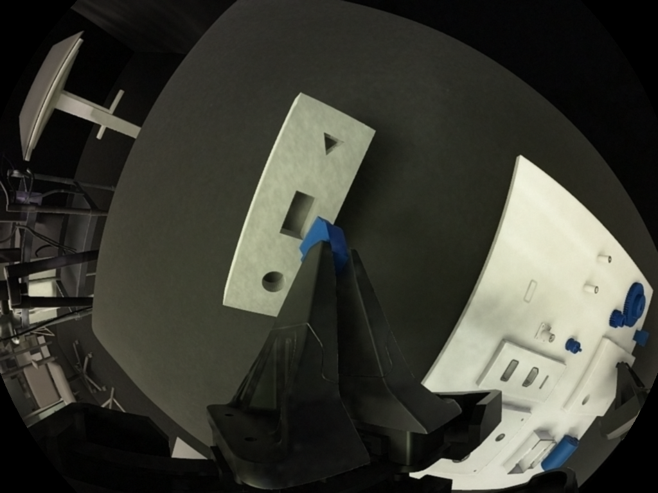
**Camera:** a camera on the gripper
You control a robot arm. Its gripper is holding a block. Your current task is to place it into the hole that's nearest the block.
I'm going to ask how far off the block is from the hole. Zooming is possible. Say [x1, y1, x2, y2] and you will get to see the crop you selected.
[240, 170, 360, 290]
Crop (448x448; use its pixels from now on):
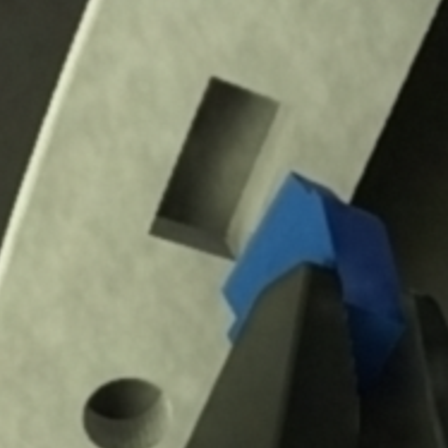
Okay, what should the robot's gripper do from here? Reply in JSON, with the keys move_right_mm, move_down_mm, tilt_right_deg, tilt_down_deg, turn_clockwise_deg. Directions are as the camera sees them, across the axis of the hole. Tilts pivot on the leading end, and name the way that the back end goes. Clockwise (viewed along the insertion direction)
{"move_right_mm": -1.3, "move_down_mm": -0.9, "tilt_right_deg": -5, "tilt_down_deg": -7, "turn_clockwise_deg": -6}
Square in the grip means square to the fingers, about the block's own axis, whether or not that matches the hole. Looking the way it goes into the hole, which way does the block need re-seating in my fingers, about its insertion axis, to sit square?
Counterclockwise
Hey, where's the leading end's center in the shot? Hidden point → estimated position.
[275, 240]
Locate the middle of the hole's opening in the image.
[224, 172]
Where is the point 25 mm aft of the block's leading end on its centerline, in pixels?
[352, 347]
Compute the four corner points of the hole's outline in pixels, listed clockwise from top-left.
[211, 75], [302, 110], [237, 262], [147, 234]
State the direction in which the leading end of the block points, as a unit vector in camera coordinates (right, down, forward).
[-0.37, -0.49, 0.79]
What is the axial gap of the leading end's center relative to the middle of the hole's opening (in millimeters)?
28.8 mm
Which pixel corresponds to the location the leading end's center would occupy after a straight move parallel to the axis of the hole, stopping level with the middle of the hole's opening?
[233, 176]
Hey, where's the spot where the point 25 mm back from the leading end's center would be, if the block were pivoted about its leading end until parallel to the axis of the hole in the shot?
[332, 325]
